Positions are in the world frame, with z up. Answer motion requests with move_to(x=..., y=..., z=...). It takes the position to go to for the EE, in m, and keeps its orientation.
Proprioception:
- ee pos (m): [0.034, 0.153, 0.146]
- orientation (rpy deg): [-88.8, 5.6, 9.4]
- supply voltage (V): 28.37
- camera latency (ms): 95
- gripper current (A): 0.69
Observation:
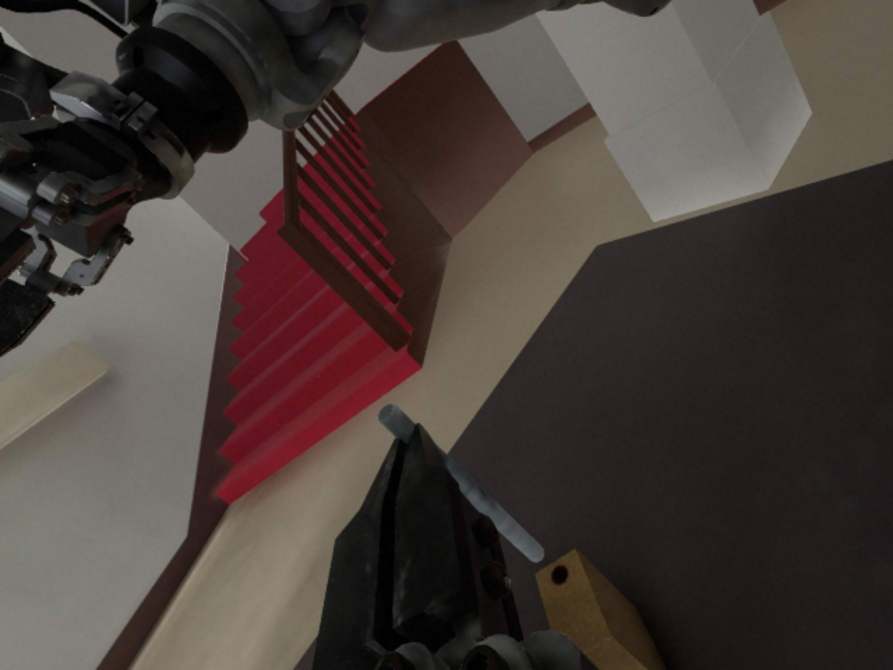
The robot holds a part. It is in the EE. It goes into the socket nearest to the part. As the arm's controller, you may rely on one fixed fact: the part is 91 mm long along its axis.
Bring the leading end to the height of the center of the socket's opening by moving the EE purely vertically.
move_to(x=0.034, y=0.153, z=0.126)
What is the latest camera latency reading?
95 ms
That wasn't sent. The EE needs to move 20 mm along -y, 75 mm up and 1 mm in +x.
move_to(x=0.035, y=0.133, z=0.221)
